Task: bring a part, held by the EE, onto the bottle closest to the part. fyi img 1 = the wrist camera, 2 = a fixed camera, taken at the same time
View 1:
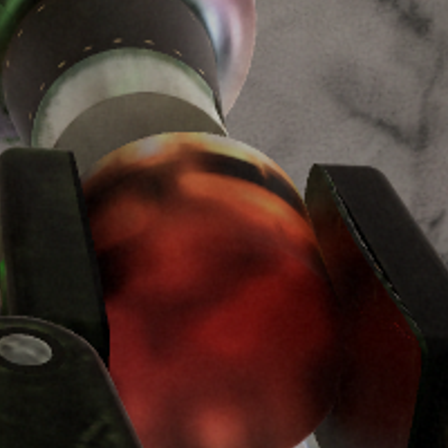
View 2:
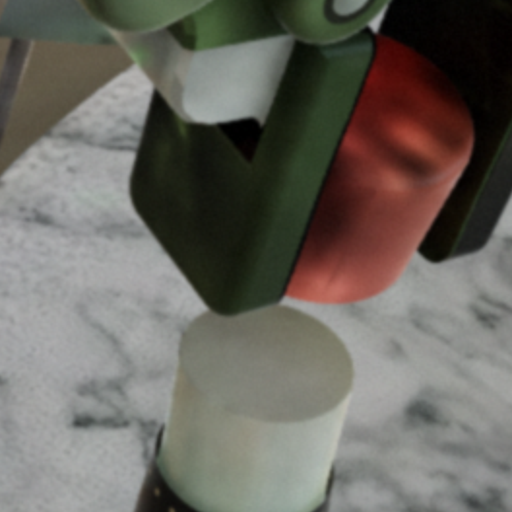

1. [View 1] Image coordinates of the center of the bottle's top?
(142, 186)

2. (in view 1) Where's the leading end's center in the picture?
(179, 245)

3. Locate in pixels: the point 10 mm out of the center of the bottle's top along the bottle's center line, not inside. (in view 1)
(152, 217)

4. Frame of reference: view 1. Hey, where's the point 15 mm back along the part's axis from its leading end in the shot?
(201, 331)

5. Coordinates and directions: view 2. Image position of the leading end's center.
(304, 219)

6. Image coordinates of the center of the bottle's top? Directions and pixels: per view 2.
(267, 358)

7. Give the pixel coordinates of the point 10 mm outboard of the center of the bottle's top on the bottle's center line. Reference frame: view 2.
(281, 295)

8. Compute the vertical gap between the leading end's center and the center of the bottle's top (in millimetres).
20.0 mm

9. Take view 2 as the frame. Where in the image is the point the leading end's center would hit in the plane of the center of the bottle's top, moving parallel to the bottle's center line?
(274, 351)

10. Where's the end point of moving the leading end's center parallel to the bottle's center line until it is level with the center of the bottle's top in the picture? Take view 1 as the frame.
(157, 181)

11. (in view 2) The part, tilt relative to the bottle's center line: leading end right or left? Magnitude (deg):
Left, 8 deg

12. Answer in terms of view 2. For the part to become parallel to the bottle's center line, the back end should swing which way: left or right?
Left

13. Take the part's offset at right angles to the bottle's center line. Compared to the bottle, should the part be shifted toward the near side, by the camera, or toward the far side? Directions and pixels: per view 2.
Toward the near side, 1.6 mm.

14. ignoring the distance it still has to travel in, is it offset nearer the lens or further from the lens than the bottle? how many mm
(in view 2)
further from the lens, 1.6 mm

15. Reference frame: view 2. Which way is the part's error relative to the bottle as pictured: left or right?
Right

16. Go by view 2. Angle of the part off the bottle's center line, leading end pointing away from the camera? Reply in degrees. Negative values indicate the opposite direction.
6

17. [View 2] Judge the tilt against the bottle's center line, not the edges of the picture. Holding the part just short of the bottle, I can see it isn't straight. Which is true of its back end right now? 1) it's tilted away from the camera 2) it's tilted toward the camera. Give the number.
2

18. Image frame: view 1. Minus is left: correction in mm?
-1.7 mm

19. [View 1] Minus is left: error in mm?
1.7 mm
